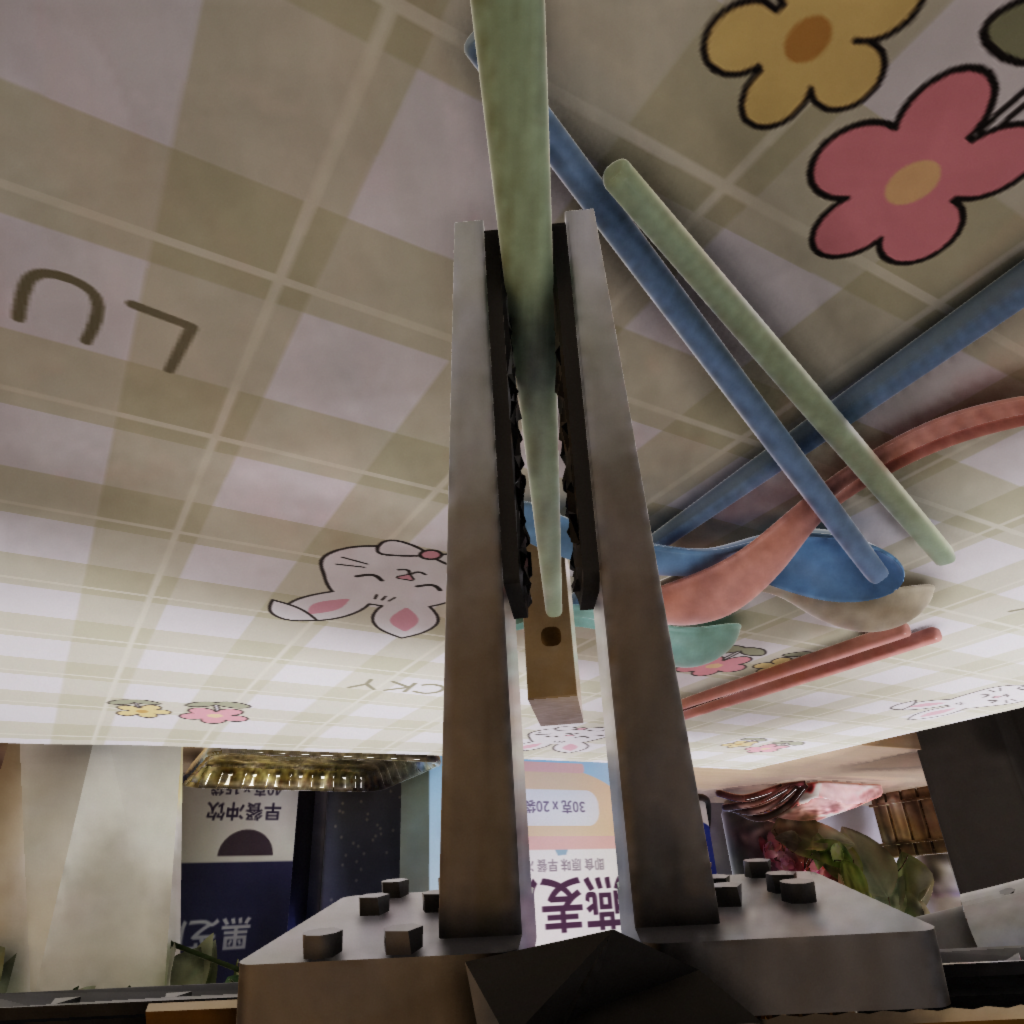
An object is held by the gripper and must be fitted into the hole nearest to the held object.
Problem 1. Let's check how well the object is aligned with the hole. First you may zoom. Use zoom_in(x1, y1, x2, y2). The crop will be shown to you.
zoom_in(490, 560, 600, 670)
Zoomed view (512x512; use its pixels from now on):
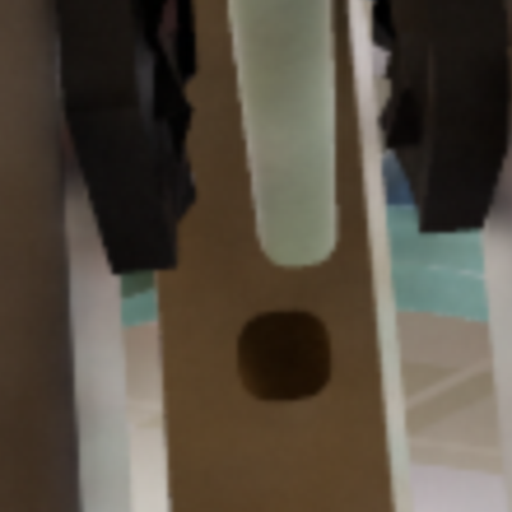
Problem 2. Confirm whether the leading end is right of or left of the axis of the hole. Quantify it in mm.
Right, 3 mm
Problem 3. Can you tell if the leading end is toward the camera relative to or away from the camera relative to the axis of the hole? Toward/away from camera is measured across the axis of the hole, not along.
Away
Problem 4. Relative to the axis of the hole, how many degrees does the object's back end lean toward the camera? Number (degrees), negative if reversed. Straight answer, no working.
1
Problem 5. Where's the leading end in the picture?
[297, 235]
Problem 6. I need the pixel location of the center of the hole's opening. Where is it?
[284, 355]
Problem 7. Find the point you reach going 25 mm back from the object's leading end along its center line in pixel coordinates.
[286, 84]
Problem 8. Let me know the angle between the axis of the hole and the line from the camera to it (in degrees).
19 deg
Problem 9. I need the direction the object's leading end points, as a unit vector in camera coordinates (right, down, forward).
[0.08, 0.46, 0.88]
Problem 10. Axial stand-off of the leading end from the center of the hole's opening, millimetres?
18 mm
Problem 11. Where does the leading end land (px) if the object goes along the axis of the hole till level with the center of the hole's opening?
[319, 324]
